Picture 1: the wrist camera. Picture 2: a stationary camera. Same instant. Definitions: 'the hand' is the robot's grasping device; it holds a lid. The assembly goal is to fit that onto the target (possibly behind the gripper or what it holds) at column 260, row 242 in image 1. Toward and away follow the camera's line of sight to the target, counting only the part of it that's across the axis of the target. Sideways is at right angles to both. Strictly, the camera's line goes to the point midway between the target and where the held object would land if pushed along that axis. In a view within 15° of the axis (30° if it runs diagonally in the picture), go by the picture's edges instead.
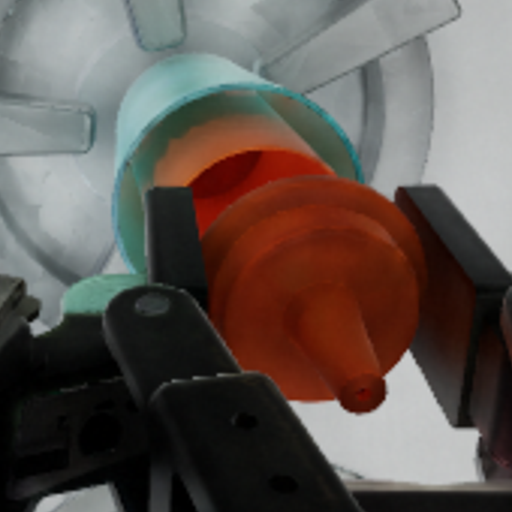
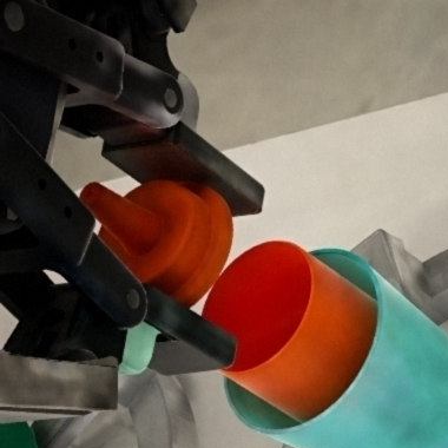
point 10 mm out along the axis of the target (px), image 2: [227, 288]
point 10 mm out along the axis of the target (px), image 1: [271, 262]

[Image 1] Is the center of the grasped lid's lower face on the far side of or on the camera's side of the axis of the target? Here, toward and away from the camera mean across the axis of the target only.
camera's side
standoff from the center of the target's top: 0.0272 m
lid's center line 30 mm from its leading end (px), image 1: [364, 394]
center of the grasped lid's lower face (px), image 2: [170, 254]

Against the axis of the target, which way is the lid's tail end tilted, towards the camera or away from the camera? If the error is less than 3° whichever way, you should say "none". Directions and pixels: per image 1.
away

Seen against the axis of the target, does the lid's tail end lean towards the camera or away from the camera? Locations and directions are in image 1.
away
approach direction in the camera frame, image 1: [-0.02, -0.30, 0.95]
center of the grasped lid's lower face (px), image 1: [303, 285]
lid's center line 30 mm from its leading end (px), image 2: [89, 193]
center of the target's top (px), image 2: [254, 306]

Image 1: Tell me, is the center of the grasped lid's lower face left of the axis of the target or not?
no
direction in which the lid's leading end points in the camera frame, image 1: [-0.04, -0.38, 0.93]
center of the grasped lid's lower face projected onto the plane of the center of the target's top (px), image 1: [267, 226]
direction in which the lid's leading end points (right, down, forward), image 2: [0.53, 0.44, 0.72]
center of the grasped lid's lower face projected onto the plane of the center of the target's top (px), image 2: [246, 302]

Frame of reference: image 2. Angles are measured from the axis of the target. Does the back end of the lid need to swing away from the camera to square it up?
Yes

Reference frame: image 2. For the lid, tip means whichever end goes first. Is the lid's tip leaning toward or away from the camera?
It's leaning away from the camera.

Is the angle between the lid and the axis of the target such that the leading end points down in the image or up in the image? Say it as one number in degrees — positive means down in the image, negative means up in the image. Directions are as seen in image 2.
4

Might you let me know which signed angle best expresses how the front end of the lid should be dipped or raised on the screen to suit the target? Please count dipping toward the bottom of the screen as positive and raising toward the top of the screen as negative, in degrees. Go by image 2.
-4°
